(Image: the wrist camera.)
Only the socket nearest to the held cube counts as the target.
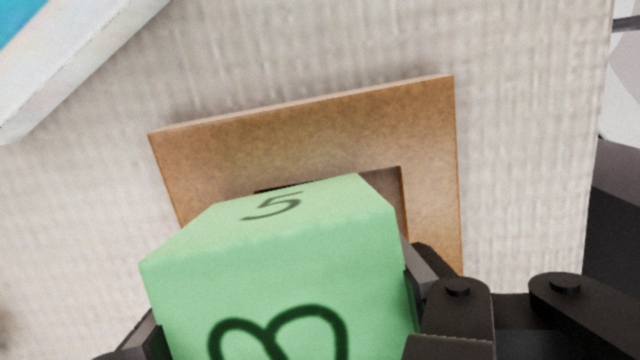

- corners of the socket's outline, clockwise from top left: (252,191), (400,165), (414,289), (285,309)
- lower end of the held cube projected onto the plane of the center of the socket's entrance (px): (302,242)
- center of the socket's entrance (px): (338,243)
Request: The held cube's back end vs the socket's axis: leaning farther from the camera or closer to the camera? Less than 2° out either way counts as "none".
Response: closer
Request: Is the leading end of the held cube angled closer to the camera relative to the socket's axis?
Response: no
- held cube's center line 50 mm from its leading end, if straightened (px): (292,341)
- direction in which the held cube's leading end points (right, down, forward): [-0.03, -0.16, 0.99]
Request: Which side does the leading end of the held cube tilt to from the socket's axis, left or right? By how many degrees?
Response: left, 2°
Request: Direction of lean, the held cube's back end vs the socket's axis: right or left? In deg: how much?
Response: right, 2°
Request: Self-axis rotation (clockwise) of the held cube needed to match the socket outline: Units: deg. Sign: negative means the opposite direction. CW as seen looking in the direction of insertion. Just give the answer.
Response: 2
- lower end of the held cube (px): (301,255)
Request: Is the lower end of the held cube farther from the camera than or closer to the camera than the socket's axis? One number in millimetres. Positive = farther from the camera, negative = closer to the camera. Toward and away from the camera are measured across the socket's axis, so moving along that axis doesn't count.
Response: -1
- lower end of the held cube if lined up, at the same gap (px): (339,256)
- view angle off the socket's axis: 30°
